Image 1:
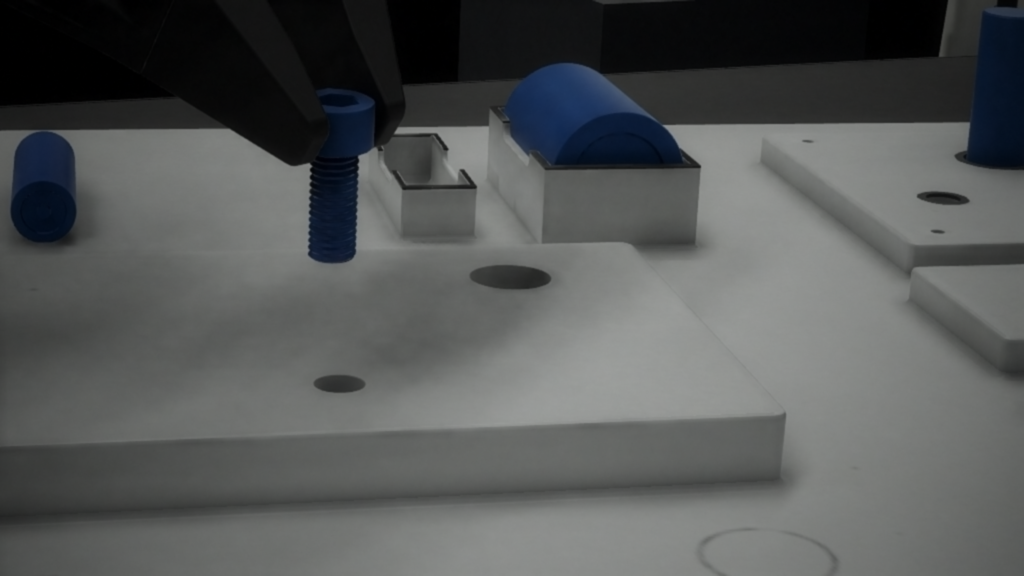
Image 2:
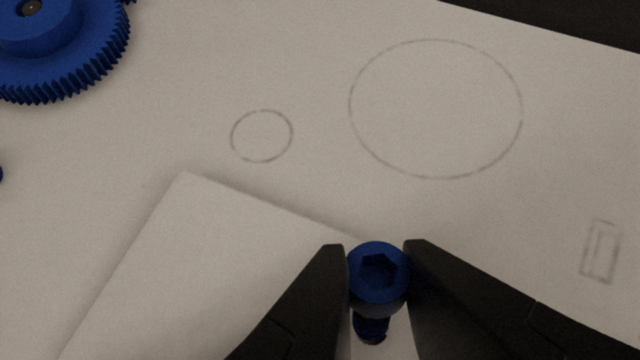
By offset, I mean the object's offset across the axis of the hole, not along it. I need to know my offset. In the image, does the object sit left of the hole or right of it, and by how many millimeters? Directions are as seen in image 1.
Left of it, 2 mm
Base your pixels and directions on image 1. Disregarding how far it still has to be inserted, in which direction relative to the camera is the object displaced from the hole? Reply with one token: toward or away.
away
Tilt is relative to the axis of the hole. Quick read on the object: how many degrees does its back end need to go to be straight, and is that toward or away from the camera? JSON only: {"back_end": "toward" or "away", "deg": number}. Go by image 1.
{"back_end": "away", "deg": 6}
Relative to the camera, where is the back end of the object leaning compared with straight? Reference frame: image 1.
Toward the camera
